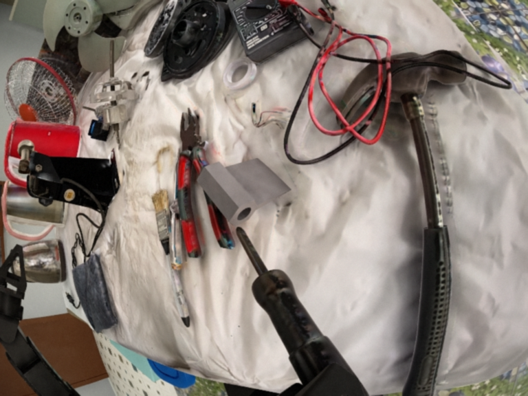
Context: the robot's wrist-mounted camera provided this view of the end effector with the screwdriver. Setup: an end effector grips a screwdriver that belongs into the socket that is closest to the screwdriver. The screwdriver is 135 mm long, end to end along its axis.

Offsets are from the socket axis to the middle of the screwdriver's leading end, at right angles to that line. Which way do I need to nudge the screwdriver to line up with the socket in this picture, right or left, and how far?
Right, 9.5 mm

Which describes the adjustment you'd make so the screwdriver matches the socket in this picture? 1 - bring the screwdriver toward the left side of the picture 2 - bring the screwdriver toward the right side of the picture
2

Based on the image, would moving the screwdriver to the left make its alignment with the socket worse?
Yes

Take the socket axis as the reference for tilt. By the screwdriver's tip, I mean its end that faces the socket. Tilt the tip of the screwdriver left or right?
Left

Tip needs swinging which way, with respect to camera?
Toward the camera.

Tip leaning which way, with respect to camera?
Away from the camera.

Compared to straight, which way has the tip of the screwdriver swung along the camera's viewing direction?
Away from the camera
